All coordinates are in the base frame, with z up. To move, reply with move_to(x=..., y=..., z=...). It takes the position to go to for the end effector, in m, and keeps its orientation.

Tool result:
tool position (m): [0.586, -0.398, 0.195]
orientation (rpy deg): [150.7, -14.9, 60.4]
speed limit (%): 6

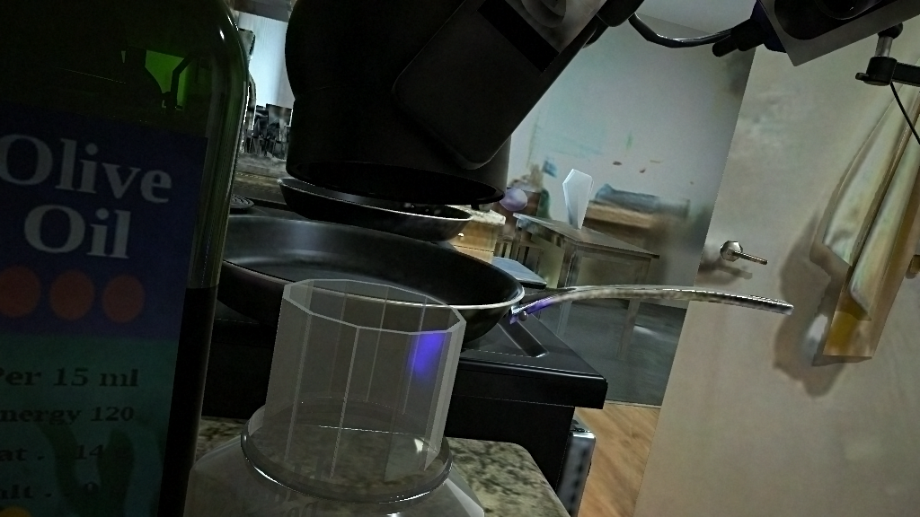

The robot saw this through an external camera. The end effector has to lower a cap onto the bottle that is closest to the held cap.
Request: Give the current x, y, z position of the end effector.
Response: [0.586, -0.398, 0.195]
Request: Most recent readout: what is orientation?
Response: [150.7, -14.9, 60.4]
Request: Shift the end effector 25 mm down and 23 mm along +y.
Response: move_to(x=0.586, y=-0.375, z=0.170)
